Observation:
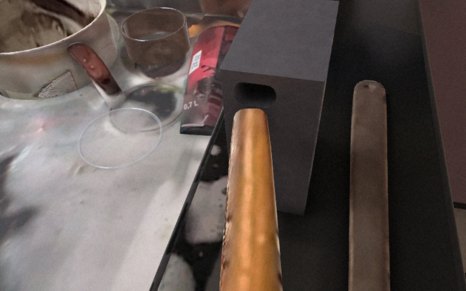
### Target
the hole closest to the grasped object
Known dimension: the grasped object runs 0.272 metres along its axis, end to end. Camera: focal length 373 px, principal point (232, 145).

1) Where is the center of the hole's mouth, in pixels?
(254, 95)
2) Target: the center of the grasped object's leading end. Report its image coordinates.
(250, 116)
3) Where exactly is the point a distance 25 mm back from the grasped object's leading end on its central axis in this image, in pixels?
(250, 178)
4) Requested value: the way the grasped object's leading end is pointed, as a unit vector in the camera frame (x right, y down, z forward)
[0.03, -0.77, 0.64]
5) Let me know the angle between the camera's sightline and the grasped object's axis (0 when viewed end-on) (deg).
45
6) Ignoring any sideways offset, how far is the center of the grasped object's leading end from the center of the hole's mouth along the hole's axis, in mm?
7.1 mm
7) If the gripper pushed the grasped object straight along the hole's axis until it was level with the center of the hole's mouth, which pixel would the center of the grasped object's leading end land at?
(255, 102)
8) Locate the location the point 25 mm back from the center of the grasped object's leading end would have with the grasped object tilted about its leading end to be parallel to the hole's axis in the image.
(230, 174)
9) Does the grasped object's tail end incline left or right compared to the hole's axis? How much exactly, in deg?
14° right
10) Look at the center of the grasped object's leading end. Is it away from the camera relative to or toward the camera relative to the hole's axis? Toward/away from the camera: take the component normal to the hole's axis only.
Away
